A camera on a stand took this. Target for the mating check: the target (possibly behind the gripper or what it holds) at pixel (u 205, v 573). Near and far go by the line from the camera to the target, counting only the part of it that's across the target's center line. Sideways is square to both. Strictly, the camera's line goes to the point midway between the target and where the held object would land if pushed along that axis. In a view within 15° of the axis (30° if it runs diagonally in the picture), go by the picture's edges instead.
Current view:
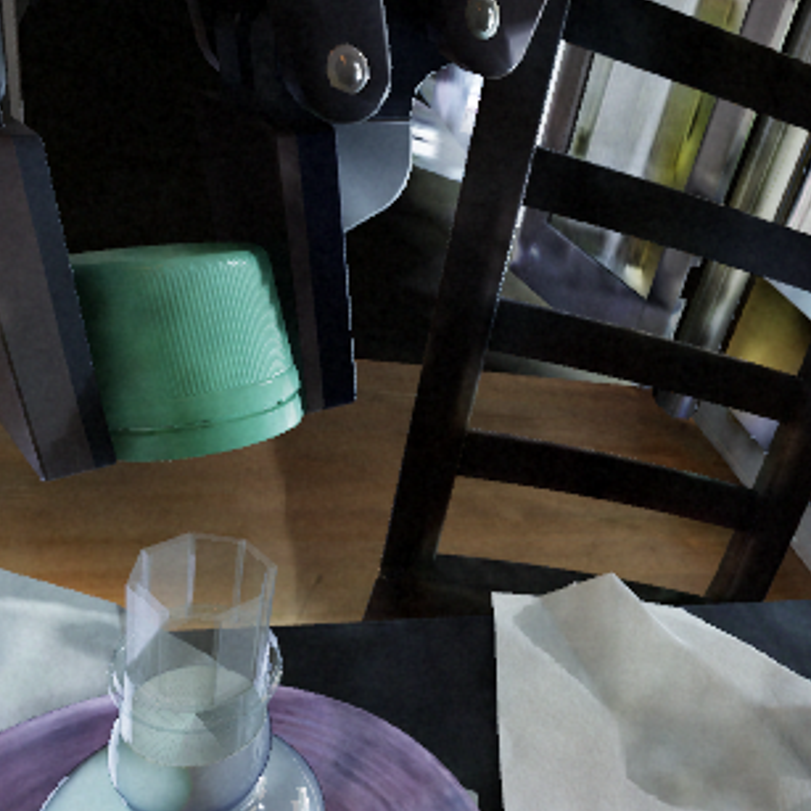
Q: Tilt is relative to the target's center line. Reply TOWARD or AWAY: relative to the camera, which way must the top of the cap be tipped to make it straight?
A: TOWARD
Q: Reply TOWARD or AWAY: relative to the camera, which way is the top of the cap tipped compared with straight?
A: AWAY
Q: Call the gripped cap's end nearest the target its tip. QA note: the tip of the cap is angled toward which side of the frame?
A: Right
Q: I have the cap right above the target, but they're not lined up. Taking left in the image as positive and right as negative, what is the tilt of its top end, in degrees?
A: 16°
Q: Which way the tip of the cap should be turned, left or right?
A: It should be turned to the left.
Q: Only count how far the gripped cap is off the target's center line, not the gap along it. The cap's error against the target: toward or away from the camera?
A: Toward
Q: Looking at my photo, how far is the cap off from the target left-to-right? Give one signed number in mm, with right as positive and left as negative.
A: -2 mm
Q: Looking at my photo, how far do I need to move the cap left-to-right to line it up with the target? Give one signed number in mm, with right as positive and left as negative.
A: +2 mm
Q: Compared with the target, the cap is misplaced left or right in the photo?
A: Left
